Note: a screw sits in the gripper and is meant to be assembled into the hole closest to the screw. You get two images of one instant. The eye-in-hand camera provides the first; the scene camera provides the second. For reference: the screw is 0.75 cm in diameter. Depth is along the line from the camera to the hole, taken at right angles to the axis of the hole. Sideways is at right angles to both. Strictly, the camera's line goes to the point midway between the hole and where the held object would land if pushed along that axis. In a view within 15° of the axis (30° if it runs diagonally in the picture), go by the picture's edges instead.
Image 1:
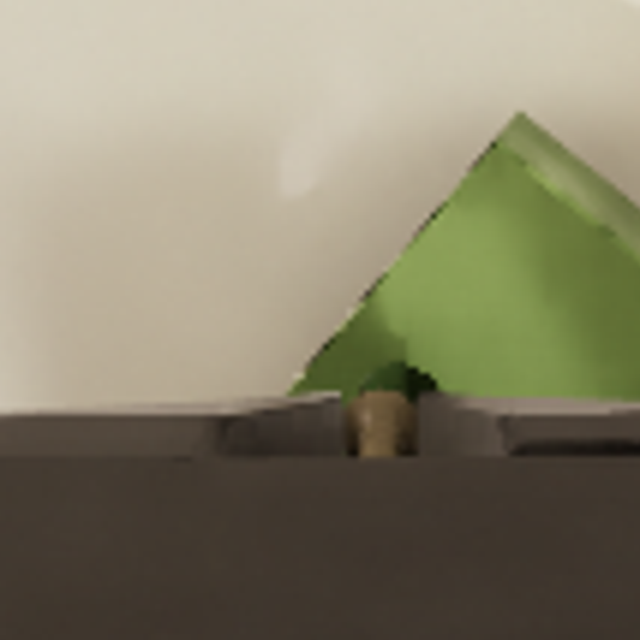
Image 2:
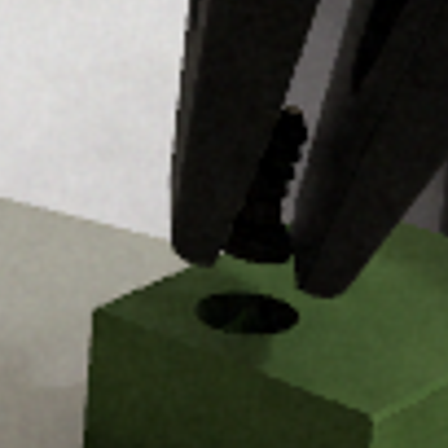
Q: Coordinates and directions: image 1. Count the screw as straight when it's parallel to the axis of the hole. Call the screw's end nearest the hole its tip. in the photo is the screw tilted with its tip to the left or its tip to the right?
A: left

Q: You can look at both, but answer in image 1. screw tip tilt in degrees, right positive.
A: -13
